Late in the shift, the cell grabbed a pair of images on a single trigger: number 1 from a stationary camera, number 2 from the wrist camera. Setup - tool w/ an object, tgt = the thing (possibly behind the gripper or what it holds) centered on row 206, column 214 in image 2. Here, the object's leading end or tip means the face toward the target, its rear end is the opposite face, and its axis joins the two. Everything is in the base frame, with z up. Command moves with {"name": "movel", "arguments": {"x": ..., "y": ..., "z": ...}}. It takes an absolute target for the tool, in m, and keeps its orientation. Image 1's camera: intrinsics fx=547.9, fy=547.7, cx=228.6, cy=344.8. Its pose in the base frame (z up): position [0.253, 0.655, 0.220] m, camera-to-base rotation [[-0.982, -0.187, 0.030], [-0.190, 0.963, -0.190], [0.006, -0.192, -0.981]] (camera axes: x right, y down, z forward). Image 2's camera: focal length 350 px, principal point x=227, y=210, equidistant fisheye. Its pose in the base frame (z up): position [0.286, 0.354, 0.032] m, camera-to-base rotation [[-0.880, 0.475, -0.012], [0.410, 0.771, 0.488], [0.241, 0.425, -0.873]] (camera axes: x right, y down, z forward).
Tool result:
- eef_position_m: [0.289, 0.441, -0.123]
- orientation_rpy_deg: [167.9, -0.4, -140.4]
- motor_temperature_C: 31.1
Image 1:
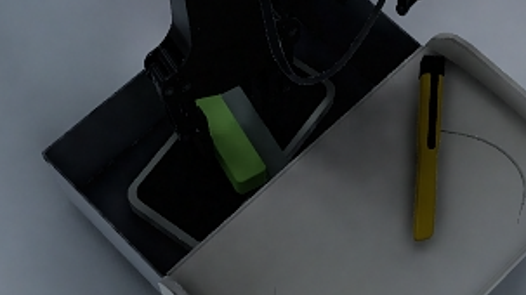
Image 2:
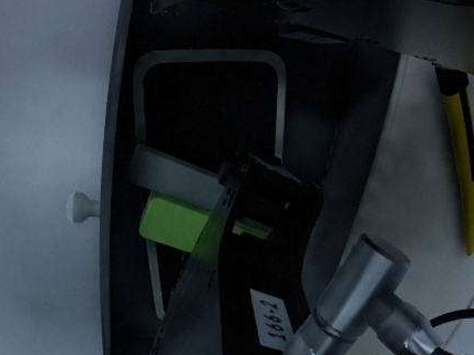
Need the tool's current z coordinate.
-0.123 m
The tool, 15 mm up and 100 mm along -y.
{"name": "movel", "arguments": {"x": 0.289, "y": 0.341, "z": -0.108}}
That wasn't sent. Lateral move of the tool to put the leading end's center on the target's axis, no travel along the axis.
{"name": "movel", "arguments": {"x": 0.289, "y": 0.440, "z": -0.123}}
